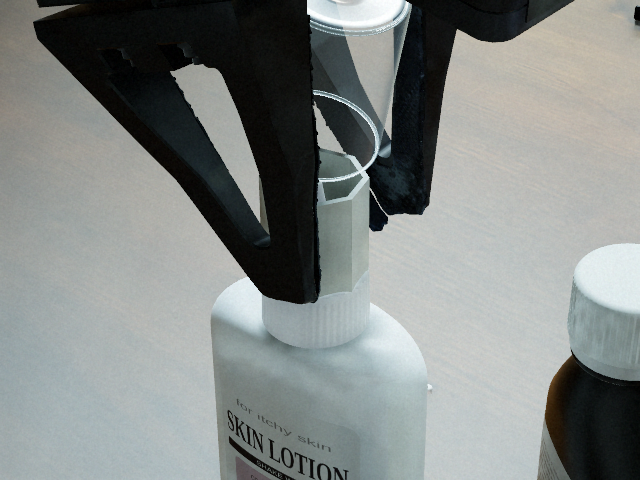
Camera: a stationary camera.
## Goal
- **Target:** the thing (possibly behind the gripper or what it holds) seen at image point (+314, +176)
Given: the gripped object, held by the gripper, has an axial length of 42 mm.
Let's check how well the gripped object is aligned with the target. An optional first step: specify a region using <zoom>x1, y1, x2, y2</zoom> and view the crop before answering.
<zoom>170, 0, 490, 320</zoom>
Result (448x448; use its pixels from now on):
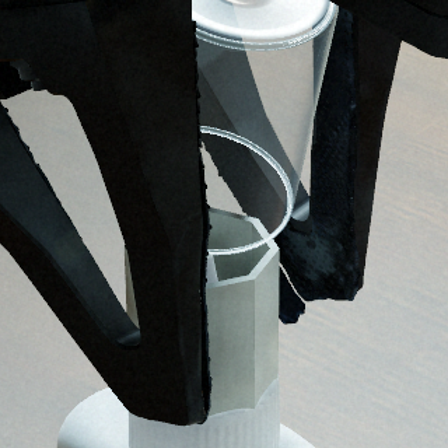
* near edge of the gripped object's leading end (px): (197, 254)
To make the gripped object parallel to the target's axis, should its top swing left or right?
left
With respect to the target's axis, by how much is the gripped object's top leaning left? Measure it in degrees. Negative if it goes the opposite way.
-9
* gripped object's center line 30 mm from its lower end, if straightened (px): (197, 24)
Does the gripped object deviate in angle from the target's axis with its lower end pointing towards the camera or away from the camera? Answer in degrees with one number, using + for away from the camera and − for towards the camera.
10
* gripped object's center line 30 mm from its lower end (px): (229, 45)
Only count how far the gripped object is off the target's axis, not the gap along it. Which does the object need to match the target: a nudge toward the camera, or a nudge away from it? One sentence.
It needs a nudge away from the camera.
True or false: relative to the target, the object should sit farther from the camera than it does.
True
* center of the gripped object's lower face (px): (199, 189)
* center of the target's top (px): (201, 247)
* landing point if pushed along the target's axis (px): (200, 249)
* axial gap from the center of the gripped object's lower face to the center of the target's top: 11.6 mm
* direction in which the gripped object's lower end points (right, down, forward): [-0.16, 0.70, 0.70]
